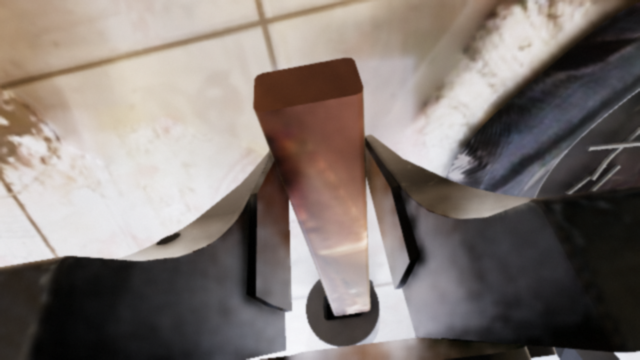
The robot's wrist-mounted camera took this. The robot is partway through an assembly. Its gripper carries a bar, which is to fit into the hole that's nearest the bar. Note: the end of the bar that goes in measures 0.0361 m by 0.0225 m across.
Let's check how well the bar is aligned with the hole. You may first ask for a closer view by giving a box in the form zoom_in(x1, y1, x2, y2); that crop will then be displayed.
zoom_in(300, 240, 420, 360)
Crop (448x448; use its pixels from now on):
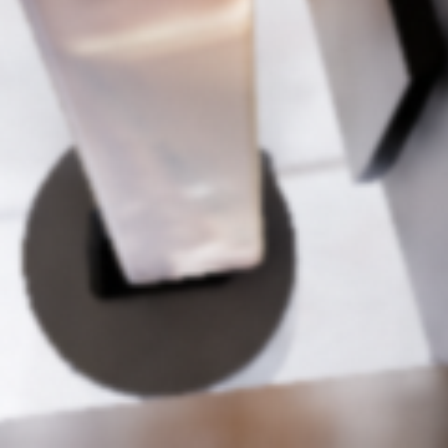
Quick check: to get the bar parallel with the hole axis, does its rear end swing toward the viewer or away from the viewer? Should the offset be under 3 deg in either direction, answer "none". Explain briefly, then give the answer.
Leading end at (188, 230)
50 mm back along its center line: (174, 165)
If it were straight, that would be at (169, 162)
The difference has a component of 4.1 px toward the viewer
At about 4.39 px/mm, that's 4.1 / 4.39 = 0.9 mm
Its rear end leans asin(0.9 / 50) = 1° that way, so its leading end points away from the viewer
Answer: none
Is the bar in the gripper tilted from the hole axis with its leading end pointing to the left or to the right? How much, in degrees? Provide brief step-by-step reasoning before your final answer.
Leading end at (188, 230)
50 mm back along its center line: (174, 165)
If it were straight, that would be at (169, 162)
The difference has a component of 4.6 px to the right
At about 4.42 px/mm, that's 4.6 / 4.42 = 1.0 mm
Its rear end leans asin(1.0 / 50) = 1° that way, so its leading end points to the left
Answer: left, 1 deg
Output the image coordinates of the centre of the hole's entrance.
(156, 246)
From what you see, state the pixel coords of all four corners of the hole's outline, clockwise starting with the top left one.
(83, 210), (219, 192), (234, 283), (90, 301)
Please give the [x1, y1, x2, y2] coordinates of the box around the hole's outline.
[83, 192, 234, 301]
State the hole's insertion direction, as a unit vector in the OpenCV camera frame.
[0.16, 0.61, 0.78]
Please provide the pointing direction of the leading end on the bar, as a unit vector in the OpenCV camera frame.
[0.14, 0.60, 0.79]
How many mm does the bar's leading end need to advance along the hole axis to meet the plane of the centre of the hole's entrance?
Hard to tell from this far: about 0 to 17 mm. A closer look would settle it.
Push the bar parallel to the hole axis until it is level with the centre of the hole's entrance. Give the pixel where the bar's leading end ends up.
(188, 231)
